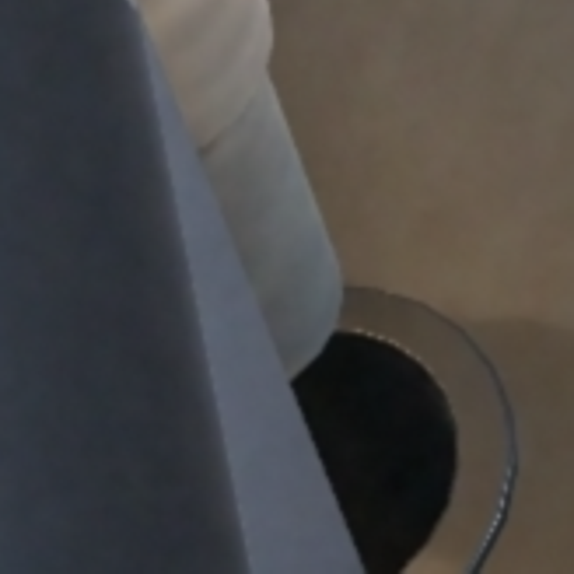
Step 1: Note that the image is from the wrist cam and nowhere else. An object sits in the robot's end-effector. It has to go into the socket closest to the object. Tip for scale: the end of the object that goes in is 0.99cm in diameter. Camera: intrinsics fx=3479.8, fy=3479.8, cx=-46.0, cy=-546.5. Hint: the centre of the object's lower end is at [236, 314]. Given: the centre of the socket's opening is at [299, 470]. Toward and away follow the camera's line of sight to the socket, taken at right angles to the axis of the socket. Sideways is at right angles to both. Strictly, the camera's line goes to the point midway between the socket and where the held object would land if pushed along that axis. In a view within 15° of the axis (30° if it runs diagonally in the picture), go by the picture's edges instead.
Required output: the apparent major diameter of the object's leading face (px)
225
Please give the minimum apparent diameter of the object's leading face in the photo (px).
187
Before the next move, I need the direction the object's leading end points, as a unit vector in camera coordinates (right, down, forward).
[0.28, 0.72, 0.64]
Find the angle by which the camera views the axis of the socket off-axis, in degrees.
37
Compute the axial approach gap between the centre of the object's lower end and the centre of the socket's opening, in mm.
2.5
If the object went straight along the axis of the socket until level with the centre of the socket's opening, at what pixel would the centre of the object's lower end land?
[254, 346]
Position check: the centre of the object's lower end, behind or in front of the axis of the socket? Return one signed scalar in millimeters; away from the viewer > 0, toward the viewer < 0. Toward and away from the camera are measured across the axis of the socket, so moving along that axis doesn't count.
+6.9
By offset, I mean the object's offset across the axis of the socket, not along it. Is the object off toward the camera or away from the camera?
away from the camera
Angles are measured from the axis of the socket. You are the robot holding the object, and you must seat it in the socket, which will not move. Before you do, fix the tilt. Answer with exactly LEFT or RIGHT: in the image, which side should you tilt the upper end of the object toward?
LEFT
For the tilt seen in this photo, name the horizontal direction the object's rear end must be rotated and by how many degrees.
Left, 5°
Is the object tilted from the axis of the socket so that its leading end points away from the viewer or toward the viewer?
Away
